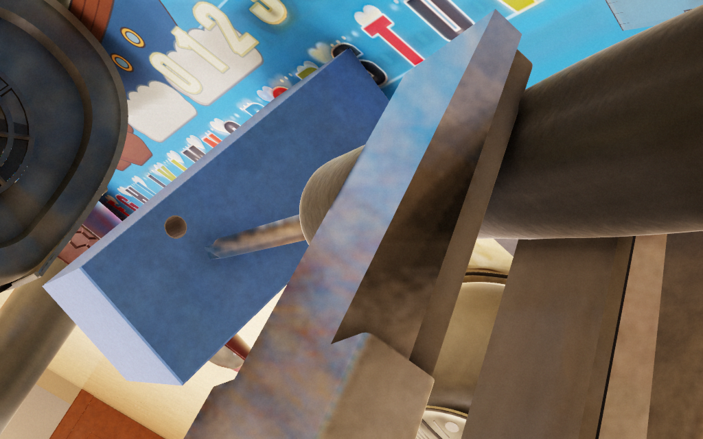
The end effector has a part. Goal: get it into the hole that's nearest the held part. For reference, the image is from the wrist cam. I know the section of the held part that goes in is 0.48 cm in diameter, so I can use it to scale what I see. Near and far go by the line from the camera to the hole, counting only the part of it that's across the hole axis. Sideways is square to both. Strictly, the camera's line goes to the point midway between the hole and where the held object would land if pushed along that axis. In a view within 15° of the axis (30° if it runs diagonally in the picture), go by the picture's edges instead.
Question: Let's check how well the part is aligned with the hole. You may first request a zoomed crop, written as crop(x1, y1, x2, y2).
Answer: crop(140, 180, 300, 340)
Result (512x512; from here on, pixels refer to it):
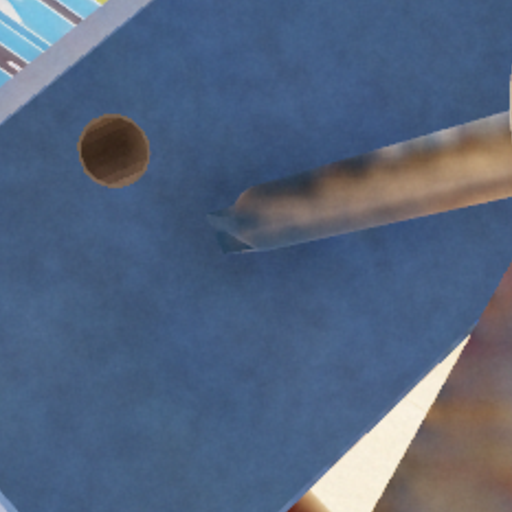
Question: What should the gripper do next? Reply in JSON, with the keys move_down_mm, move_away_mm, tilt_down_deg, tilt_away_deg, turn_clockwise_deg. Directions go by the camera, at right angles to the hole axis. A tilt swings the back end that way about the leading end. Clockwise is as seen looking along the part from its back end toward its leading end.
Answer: {"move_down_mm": -8.6, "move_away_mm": 0.4, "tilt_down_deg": -1, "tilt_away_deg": 2, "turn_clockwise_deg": 0}
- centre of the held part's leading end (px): x=219, y=228
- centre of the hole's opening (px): x=114, y=150
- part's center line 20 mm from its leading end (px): x=308, y=206
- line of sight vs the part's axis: 17.9 deg
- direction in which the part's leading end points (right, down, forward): [-0.46, 0.11, 0.88]
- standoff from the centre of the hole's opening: 16.3 mm
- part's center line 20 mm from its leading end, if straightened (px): x=316, y=195
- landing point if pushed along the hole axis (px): x=151, y=251
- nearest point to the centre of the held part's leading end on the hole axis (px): x=179, y=120
